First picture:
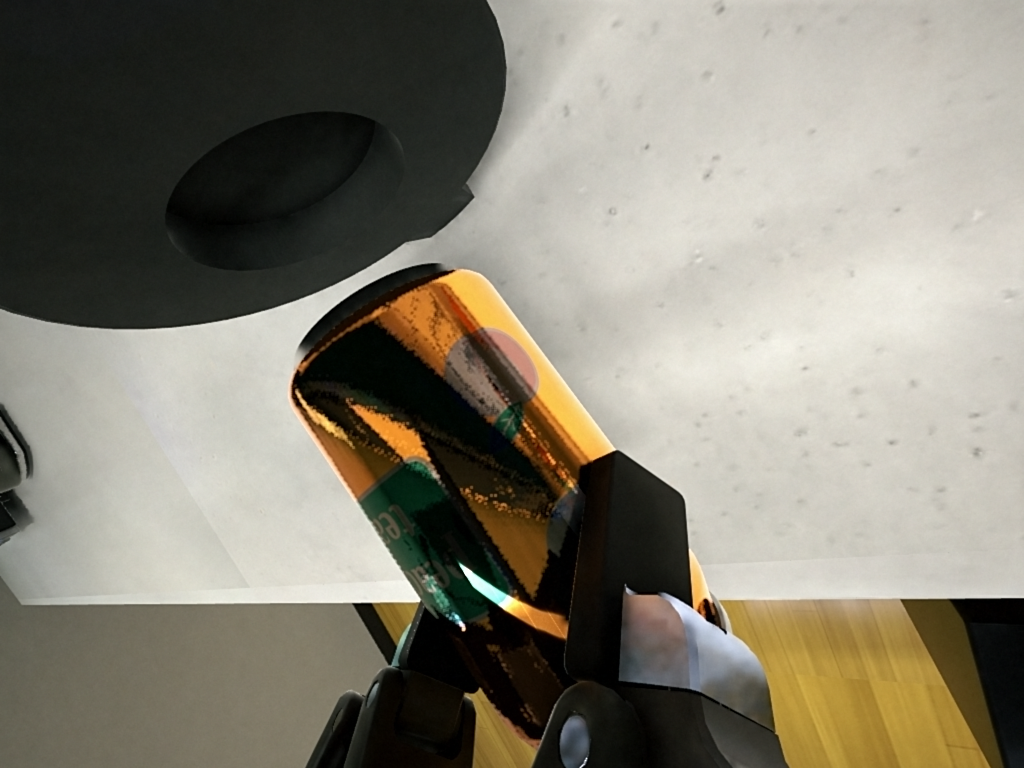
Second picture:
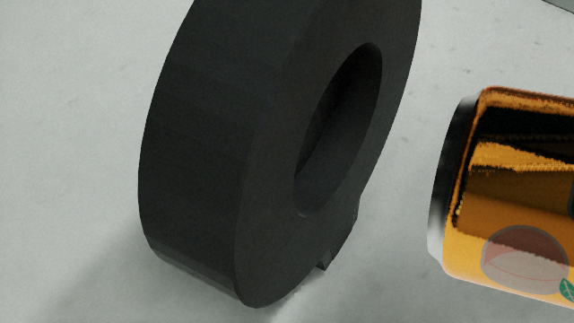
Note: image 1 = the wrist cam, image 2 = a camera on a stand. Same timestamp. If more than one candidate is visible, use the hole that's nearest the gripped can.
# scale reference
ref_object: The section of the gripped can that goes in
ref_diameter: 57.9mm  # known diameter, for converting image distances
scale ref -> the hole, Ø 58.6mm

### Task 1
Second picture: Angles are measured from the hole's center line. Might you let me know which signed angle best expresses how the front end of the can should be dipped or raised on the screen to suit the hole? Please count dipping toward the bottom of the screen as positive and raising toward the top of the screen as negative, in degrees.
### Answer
-10°
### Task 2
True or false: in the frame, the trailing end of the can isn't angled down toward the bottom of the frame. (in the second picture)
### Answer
True
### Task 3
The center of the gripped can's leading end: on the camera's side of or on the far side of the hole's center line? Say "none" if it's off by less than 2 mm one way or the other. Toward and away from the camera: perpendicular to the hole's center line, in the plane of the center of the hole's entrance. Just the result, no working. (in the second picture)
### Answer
none
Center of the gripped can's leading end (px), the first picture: (384, 325)
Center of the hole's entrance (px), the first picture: (303, 205)
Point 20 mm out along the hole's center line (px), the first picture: (346, 274)
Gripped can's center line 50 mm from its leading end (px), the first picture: (495, 481)
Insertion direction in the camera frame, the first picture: [-0.52, -0.85, -0.08]
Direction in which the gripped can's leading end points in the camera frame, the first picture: [-0.59, -0.80, 0.08]
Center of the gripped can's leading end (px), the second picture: (447, 175)
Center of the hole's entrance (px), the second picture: (340, 131)
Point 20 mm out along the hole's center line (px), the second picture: (398, 155)
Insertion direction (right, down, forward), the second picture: [-0.86, -0.38, 0.35]
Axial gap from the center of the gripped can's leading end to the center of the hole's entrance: 3.6 cm
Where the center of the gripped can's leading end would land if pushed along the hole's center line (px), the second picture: (341, 131)
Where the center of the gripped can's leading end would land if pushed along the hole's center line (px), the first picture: (307, 204)
